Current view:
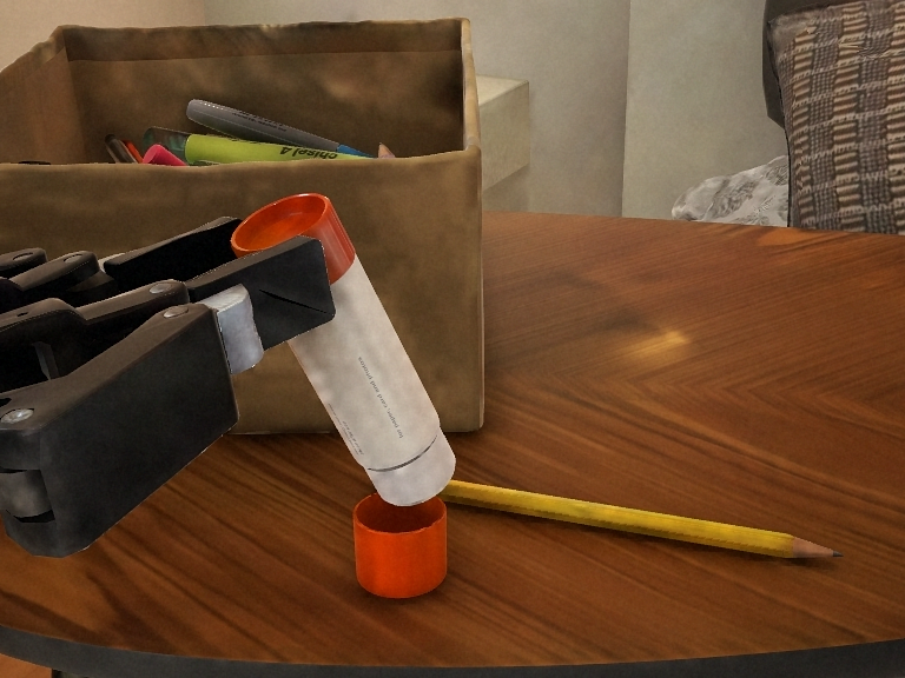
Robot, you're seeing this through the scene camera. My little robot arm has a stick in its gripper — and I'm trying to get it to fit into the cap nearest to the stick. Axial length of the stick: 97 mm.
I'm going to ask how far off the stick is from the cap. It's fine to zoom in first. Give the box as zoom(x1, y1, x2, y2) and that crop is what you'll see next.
zoom(230, 200, 610, 580)
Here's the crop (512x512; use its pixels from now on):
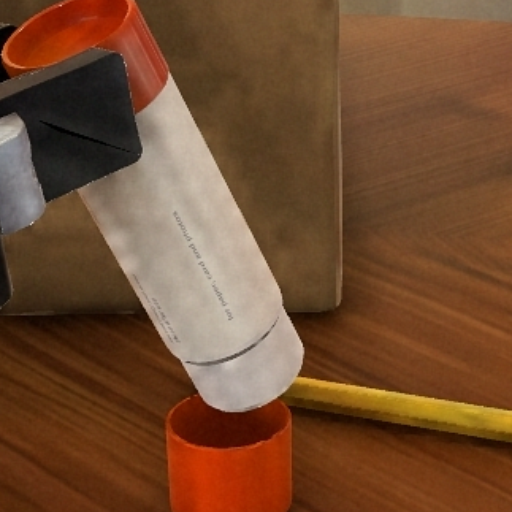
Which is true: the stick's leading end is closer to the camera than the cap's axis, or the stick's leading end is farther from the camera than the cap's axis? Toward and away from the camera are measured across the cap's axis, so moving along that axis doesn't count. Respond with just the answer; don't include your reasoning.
Farther
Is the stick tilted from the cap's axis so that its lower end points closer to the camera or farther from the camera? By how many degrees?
Farther, 10°
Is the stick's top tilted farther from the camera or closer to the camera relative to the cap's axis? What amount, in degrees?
Closer, 10°
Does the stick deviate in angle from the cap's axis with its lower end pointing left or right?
Right
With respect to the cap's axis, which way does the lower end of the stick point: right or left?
Right
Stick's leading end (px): [256, 377]
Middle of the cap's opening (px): [228, 418]
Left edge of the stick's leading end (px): [208, 394]
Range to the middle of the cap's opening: 40.2 cm
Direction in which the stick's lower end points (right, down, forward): [0.37, 0.75, 0.54]
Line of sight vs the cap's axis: 59°
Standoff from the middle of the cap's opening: 9 mm
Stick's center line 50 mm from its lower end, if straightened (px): [248, 168]
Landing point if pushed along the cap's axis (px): [257, 412]
